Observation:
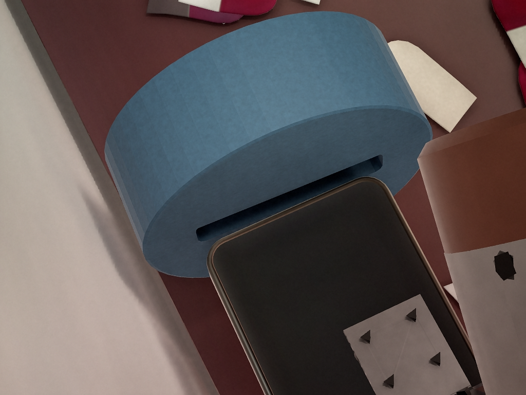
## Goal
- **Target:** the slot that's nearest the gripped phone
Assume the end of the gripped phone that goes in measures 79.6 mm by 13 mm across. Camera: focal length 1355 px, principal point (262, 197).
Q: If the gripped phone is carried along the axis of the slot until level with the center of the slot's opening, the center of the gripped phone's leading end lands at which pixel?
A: (284, 200)
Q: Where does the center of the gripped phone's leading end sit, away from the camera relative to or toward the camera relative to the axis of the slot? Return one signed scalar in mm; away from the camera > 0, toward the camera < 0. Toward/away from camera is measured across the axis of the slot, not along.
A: -1
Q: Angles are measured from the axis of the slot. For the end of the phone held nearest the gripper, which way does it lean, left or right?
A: right
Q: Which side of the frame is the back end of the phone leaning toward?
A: Right
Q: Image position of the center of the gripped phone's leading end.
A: (289, 212)
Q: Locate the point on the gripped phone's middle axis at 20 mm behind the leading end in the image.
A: (310, 254)
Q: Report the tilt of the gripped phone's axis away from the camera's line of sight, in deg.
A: 69
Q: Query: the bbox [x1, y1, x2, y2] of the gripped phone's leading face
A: [209, 171, 367, 252]
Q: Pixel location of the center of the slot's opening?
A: (290, 198)
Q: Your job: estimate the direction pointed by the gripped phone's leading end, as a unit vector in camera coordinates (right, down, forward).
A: [-0.41, -0.83, 0.38]
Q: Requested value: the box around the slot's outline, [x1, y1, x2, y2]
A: [195, 153, 383, 243]
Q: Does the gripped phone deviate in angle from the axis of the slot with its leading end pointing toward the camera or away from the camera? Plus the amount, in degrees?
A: 1° toward
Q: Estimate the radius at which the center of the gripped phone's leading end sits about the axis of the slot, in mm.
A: 3
